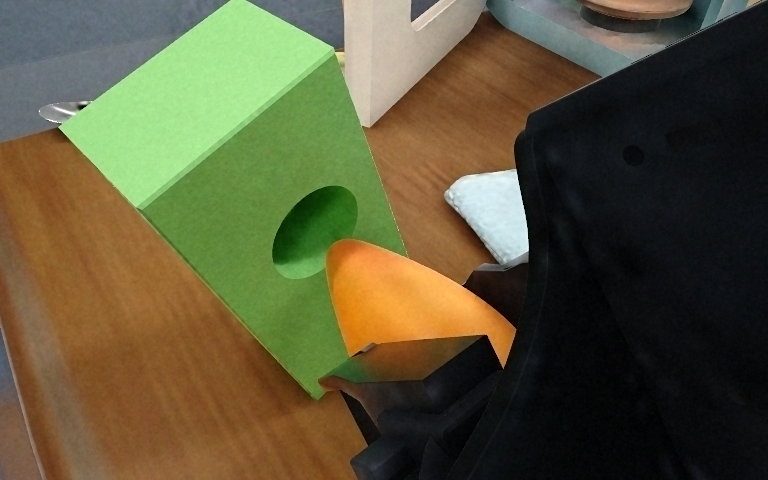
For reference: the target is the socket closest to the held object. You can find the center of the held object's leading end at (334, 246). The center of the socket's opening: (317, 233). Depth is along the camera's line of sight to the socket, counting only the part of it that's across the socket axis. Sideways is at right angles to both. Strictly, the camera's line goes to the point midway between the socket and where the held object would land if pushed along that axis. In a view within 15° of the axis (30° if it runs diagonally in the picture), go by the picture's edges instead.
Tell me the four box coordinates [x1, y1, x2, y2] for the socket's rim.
[272, 185, 357, 278]

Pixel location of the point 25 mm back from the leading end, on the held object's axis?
(399, 320)

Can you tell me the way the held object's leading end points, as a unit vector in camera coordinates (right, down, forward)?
[-0.59, -0.62, 0.51]

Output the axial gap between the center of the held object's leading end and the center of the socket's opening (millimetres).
4.0 mm

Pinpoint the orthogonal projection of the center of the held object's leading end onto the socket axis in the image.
(328, 242)

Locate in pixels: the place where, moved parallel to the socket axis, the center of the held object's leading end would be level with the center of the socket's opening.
(324, 237)

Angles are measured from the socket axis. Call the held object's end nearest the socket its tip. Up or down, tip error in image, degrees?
Up 8°

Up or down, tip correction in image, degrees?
Down 8°

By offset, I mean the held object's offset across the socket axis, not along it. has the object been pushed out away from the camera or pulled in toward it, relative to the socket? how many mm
pushed out away from the camera, 3.1 mm

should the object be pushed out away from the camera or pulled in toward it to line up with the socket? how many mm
pulled in toward the camera, 3.1 mm
